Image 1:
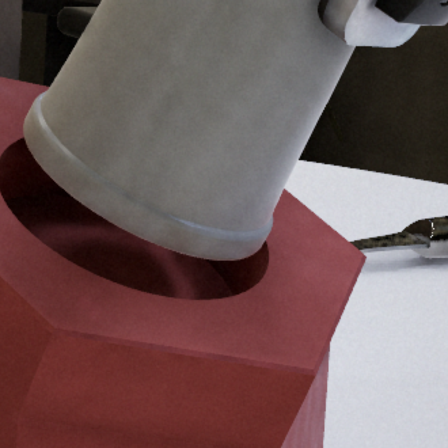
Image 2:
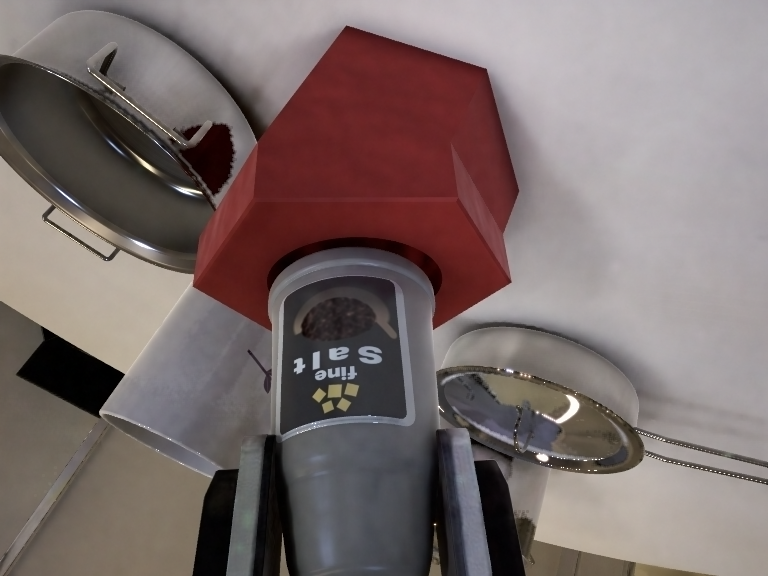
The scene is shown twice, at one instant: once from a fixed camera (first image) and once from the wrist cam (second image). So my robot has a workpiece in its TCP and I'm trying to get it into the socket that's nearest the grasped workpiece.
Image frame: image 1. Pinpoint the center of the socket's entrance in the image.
[134, 211]

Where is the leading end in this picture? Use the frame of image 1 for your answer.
[141, 186]

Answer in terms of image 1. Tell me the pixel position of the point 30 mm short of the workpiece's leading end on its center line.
[223, 34]

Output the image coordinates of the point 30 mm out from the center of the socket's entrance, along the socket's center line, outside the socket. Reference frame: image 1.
[196, 60]

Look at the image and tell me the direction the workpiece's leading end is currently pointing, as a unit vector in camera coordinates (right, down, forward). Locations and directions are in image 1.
[-0.44, 0.81, 0.37]

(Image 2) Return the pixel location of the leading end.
[352, 299]

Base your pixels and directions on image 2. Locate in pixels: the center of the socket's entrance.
[355, 286]

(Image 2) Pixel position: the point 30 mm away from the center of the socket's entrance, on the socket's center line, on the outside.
[357, 389]

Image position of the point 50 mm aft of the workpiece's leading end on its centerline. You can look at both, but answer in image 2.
[357, 480]

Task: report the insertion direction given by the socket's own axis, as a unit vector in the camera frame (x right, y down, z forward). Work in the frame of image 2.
[-0.05, -0.87, 0.48]

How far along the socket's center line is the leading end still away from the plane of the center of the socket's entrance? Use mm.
4.3 mm

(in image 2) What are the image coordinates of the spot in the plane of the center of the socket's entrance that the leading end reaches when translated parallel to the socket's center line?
[351, 285]

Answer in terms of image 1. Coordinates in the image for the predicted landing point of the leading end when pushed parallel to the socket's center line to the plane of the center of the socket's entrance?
[132, 207]

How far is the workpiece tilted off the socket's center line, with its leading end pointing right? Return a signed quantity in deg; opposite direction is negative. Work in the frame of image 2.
0

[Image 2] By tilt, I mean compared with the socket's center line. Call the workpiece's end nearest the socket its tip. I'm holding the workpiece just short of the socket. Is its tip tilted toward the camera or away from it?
Away from the camera.

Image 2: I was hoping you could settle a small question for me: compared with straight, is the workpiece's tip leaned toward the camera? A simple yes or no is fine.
No

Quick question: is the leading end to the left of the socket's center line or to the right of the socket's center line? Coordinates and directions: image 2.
Left

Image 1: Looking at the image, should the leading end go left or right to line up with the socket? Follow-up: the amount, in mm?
Right, 0.5 mm
